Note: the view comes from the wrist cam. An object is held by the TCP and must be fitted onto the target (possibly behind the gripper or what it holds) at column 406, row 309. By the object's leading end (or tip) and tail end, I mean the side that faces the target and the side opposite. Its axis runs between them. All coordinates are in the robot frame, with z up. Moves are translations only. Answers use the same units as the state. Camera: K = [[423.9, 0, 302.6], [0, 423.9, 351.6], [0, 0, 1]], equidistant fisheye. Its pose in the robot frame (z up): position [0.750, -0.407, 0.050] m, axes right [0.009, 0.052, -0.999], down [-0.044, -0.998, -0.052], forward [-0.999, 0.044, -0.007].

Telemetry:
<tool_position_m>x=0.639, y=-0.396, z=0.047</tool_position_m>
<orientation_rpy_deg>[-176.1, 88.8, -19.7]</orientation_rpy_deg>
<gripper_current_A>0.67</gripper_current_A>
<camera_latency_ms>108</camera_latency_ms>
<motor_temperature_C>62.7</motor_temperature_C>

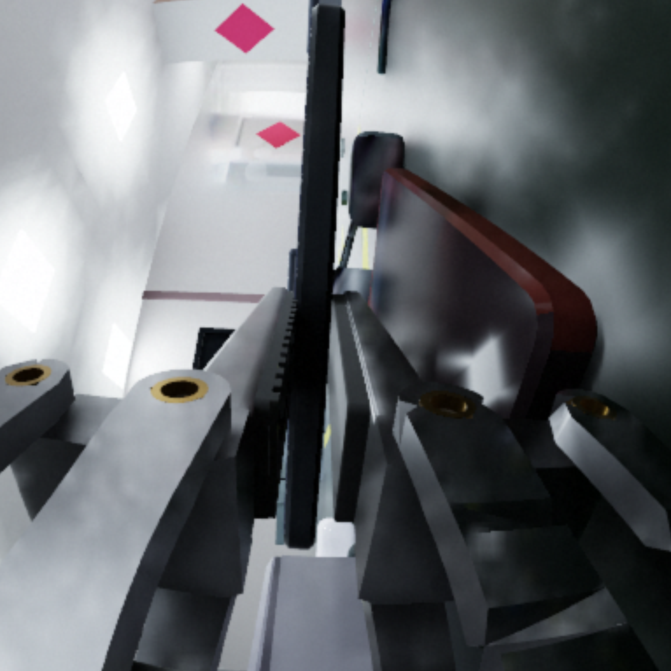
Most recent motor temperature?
62.7 C
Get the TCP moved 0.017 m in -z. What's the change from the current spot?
x=0.000, y=0.000, z=-0.017
